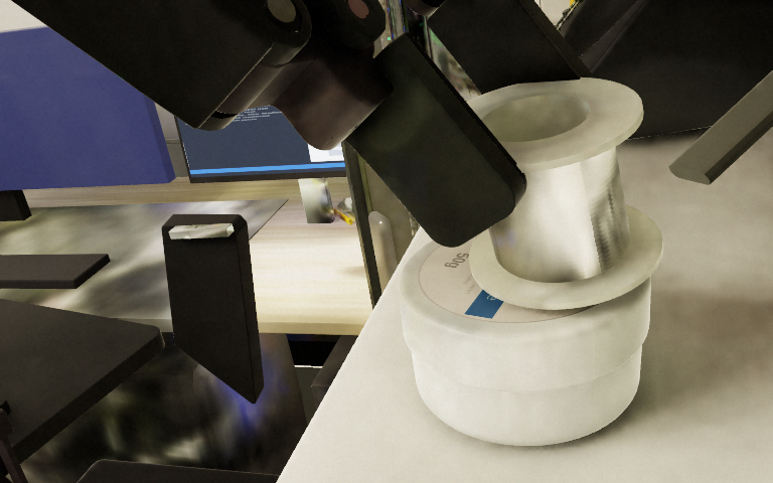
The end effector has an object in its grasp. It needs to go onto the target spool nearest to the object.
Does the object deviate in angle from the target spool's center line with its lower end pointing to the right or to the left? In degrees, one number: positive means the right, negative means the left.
5

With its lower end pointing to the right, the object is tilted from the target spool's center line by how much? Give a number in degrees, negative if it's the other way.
5

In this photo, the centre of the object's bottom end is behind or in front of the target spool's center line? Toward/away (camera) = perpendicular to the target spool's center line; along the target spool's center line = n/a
In front

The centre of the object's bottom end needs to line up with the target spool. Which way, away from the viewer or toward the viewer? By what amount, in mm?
Away, 2 mm

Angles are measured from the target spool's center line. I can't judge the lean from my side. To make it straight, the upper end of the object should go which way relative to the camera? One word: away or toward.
away

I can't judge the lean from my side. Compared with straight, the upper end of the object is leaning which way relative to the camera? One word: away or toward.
toward

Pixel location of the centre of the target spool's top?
[519, 266]

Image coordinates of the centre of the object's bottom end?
[562, 250]

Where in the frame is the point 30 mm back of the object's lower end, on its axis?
[541, 127]

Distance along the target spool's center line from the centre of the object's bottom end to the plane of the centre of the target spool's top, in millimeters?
4 mm

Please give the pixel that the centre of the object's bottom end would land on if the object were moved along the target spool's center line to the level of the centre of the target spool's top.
[563, 266]
